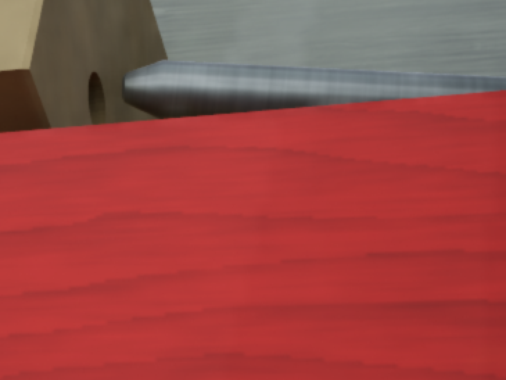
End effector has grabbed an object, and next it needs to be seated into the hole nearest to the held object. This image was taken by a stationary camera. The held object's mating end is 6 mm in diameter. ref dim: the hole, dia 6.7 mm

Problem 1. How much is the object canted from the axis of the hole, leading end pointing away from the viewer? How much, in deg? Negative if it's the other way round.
-13
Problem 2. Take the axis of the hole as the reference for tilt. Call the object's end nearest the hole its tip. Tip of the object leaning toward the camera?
Yes
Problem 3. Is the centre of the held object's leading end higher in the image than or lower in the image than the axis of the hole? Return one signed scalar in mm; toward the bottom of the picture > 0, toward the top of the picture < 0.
-1.4
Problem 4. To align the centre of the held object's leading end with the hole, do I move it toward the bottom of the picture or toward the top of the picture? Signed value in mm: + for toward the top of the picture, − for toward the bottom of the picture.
-1.4
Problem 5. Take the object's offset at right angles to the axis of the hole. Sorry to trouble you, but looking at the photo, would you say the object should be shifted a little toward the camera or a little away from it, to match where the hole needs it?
toward
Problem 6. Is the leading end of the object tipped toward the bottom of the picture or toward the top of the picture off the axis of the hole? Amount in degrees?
8° up
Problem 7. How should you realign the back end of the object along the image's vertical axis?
Tilt it up
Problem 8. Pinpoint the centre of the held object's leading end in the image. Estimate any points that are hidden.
[122, 87]
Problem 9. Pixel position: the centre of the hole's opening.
[97, 104]
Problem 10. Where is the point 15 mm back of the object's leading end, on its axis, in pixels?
[271, 95]
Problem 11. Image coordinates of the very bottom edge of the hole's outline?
[100, 137]
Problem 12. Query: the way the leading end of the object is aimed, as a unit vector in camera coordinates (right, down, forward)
[-0.99, -0.04, 0.11]
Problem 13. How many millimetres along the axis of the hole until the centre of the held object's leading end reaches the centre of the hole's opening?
2.4 mm
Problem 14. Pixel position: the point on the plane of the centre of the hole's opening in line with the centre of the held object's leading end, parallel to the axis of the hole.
[99, 90]
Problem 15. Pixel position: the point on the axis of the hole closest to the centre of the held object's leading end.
[120, 102]
